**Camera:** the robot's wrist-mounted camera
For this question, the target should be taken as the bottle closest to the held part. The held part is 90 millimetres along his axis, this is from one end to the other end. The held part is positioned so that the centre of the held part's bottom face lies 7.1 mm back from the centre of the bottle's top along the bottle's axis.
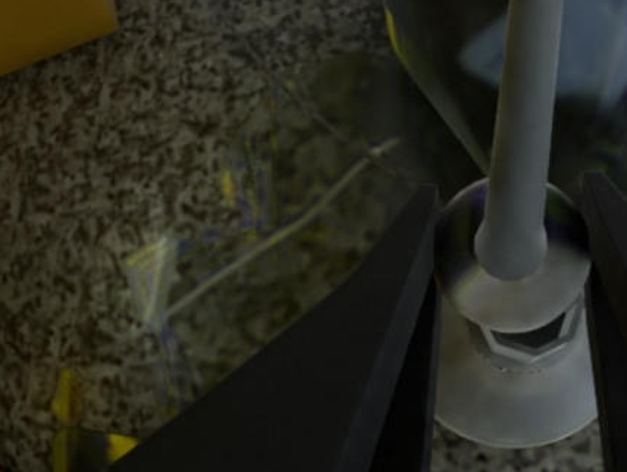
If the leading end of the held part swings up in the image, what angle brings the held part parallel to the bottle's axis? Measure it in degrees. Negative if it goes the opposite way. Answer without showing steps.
-6.8
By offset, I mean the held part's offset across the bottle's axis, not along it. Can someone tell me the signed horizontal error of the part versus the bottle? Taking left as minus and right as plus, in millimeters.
-4.4 mm
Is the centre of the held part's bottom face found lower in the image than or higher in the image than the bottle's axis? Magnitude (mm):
higher, 6.3 mm
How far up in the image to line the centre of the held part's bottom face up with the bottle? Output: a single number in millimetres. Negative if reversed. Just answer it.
-6.3
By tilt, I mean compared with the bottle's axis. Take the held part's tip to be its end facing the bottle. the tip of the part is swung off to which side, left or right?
right
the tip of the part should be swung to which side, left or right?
left
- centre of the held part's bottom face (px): (512,264)
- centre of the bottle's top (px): (532,305)
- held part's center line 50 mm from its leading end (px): (508,212)
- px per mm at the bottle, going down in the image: 5.1
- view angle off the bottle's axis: 11.9°
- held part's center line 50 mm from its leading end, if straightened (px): (547,162)
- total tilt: 8.6°
